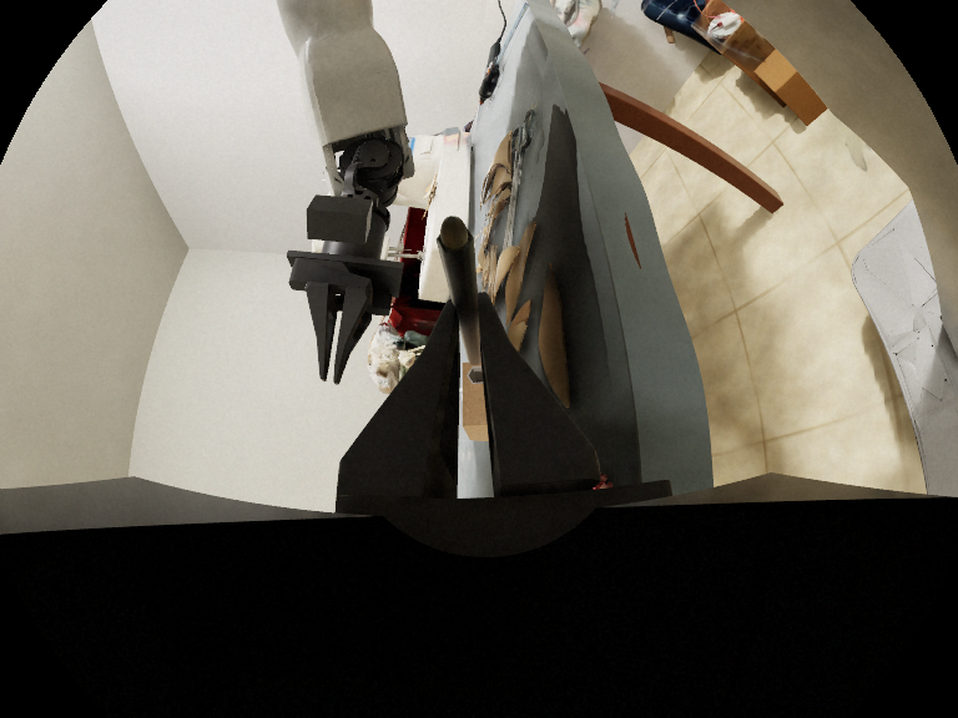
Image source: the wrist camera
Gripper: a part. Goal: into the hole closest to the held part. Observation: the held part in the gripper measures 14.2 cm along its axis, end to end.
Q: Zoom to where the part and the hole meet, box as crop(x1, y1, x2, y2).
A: crop(410, 310, 540, 440)
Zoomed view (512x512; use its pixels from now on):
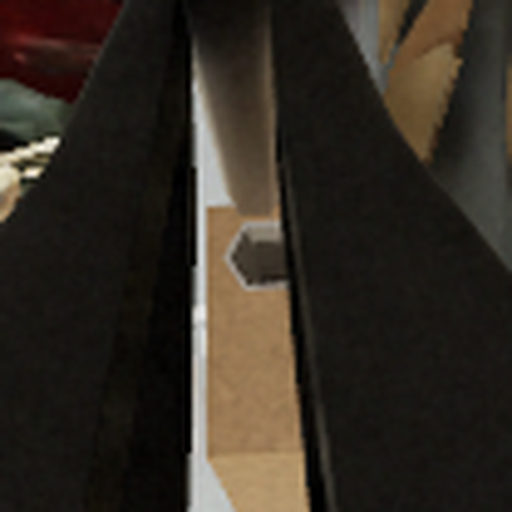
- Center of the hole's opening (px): [264, 254]
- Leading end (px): [254, 191]
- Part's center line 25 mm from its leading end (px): [247, 151]
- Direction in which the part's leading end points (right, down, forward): [0.02, 0.21, 0.98]
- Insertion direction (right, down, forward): [0.12, 0.48, 0.87]
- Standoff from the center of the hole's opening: 29 mm
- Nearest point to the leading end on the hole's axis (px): [241, 171]
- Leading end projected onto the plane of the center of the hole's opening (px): [276, 273]

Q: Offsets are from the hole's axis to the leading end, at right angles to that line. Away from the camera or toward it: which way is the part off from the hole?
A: toward

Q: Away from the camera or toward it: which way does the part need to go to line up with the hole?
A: away

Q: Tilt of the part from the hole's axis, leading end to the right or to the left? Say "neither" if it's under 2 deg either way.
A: neither

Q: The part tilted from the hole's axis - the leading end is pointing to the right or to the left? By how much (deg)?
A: 1 deg left

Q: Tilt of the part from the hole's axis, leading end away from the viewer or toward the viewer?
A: Away
